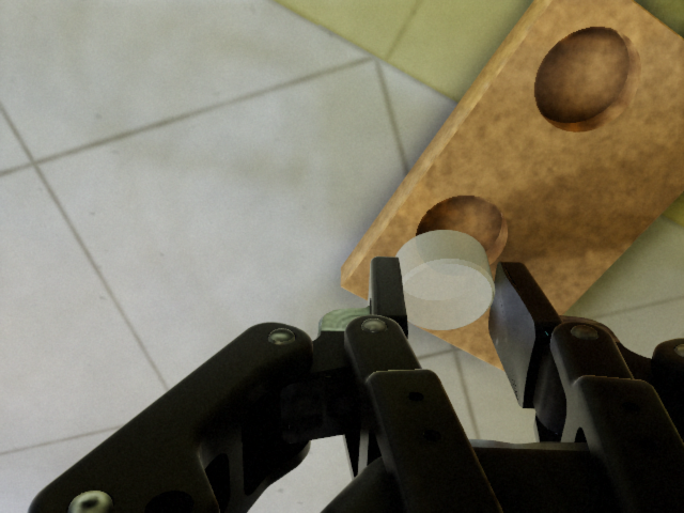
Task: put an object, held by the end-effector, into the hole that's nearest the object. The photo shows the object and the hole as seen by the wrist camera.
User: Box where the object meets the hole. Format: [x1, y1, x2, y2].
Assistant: [310, 140, 540, 370]
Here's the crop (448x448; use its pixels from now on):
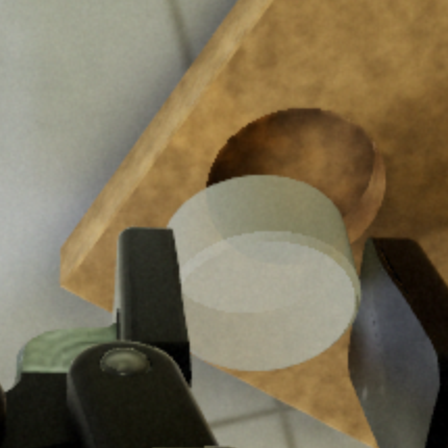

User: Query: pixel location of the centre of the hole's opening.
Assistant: x=295, y=189

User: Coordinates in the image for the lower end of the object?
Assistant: x=253, y=247

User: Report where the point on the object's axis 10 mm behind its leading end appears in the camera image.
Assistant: x=261, y=294

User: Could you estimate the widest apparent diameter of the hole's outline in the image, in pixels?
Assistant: 182 px

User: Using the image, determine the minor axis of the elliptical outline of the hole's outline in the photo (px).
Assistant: 154 px

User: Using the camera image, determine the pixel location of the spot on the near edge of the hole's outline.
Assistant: x=273, y=112

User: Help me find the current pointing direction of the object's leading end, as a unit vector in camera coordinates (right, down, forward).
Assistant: [0.01, -0.65, 0.76]

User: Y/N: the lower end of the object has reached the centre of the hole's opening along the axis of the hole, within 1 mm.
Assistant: no

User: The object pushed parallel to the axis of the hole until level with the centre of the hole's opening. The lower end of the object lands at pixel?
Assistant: x=242, y=203

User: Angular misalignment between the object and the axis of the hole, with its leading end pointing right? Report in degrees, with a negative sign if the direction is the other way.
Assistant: +3

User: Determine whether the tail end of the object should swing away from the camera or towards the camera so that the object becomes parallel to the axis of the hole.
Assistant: towards
